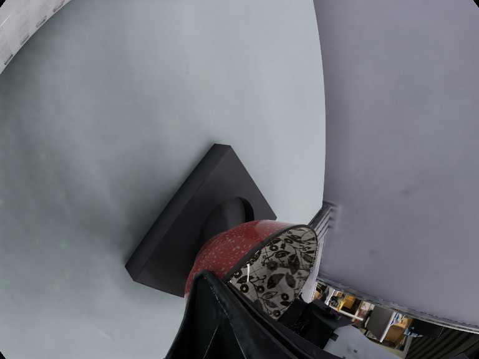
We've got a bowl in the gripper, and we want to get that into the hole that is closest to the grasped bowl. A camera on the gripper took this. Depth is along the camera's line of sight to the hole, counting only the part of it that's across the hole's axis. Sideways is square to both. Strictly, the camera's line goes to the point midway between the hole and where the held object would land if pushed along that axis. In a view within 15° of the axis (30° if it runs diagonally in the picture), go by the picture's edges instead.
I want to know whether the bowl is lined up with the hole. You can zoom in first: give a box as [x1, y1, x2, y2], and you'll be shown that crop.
[90, 130, 300, 340]
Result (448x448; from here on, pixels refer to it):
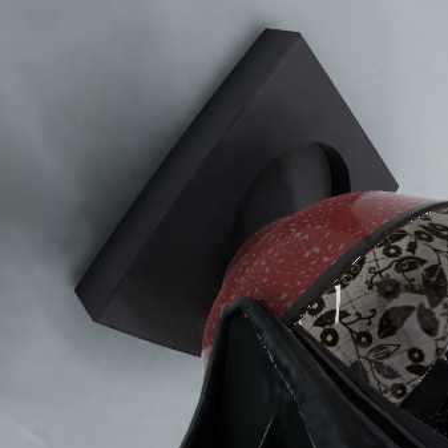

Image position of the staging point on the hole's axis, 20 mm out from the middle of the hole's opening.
(331, 239)

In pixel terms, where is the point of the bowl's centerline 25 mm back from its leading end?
(317, 306)

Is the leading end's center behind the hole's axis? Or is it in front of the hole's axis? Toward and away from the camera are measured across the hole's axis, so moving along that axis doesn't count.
In front

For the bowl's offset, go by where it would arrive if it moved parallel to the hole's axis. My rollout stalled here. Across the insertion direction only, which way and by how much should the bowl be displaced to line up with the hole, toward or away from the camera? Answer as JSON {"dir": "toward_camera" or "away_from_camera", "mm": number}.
{"dir": "away_from_camera", "mm": 7.9}

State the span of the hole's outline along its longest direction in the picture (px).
166

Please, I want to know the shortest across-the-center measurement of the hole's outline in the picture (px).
104

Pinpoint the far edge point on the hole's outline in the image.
(334, 247)

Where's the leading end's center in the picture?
(277, 271)

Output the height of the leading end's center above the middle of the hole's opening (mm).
10.6

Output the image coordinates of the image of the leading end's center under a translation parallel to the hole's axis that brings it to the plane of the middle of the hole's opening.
(260, 260)

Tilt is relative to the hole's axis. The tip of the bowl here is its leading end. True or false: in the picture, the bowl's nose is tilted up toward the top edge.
True

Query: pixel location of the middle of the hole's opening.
(297, 222)

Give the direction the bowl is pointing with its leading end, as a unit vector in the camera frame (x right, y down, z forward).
[-0.64, -0.28, 0.71]

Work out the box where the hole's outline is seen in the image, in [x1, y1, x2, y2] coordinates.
[229, 141, 350, 295]

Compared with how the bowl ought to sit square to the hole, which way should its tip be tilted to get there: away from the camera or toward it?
Toward it

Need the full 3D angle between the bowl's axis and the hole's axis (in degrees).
8
